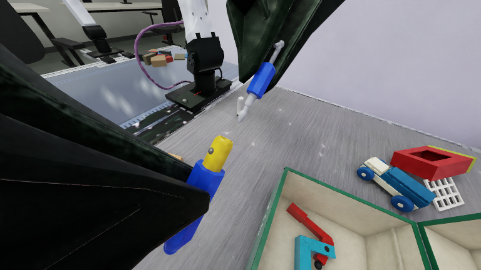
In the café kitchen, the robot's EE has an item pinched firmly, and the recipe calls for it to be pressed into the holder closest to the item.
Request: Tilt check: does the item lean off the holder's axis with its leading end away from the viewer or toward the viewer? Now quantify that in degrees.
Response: 0 deg

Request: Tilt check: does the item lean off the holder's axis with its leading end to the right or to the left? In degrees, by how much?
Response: 1 deg left

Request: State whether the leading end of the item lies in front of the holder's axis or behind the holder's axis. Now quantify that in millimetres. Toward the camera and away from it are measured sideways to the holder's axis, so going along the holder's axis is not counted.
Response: Hard to tell from this view: somewhere between 20 mm in front and 3 mm behind. I'd look again from closer, or from another side.

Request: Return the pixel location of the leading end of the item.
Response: (238, 122)

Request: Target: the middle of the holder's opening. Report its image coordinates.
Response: (225, 139)

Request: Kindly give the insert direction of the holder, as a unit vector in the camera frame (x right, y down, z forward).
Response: [-0.46, 0.89, 0.03]

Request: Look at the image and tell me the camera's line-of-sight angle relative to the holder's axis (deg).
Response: 84

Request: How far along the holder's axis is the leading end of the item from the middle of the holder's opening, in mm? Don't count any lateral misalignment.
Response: 11 mm

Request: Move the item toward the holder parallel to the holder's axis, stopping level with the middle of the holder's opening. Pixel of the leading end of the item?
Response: (229, 141)
